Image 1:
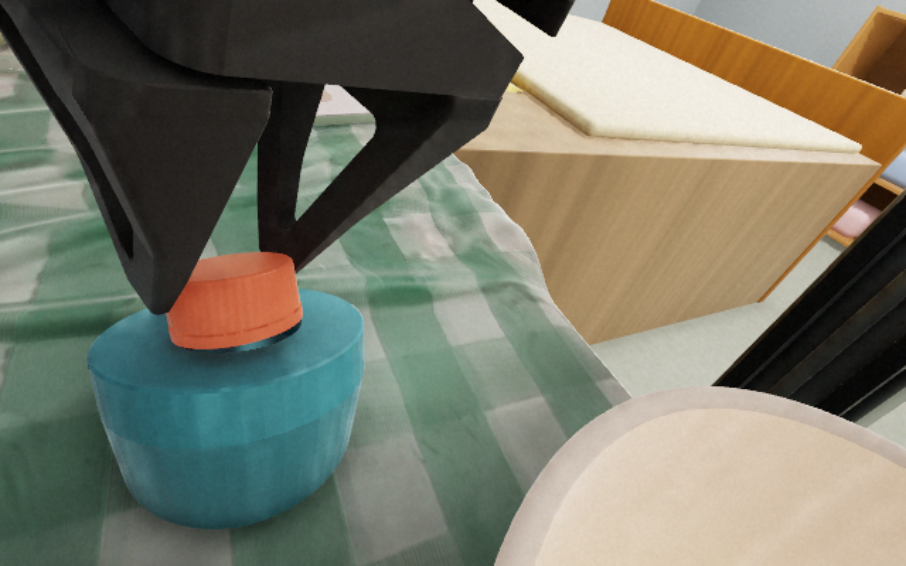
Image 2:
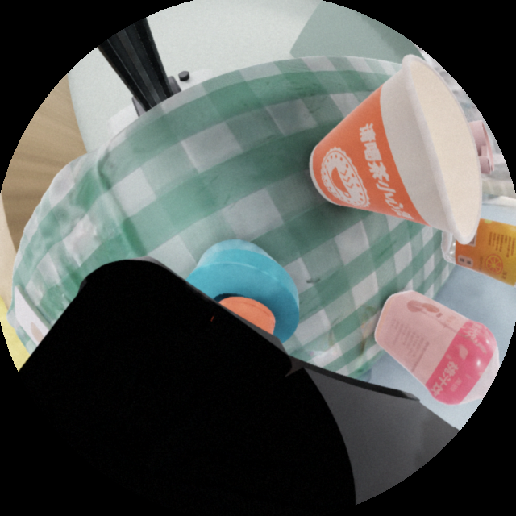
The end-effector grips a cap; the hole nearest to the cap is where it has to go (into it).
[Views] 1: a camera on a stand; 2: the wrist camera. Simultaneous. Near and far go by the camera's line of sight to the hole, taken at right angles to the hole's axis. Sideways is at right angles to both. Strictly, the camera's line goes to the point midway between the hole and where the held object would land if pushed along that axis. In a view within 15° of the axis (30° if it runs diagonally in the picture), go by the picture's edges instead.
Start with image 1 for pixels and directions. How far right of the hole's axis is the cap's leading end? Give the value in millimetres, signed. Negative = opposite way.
0.1
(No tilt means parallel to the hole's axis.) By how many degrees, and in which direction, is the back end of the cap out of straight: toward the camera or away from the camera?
4°, away from the camera
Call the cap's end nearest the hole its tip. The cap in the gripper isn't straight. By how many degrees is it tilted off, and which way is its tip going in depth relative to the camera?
4°, tip toward the camera
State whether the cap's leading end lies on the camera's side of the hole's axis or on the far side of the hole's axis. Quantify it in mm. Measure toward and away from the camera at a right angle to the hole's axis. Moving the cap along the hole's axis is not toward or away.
Camera's side, 6.4 mm
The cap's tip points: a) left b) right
b
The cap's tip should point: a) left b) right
a
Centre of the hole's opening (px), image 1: (240, 325)
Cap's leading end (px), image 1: (240, 323)
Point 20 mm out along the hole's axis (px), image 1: (232, 259)
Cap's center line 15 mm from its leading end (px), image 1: (229, 270)
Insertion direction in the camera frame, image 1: [-0.05, 0.95, 0.32]
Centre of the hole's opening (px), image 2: (236, 316)
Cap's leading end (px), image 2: (244, 318)
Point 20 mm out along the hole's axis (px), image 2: (226, 343)
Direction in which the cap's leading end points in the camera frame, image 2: [0.18, -0.53, 0.83]
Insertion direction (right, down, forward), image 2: [0.16, -0.45, 0.88]
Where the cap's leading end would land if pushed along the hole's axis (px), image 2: (246, 314)
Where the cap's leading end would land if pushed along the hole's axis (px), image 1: (241, 334)
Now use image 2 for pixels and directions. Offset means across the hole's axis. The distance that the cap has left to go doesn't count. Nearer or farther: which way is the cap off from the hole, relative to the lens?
Nearer
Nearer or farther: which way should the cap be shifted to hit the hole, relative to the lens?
Farther
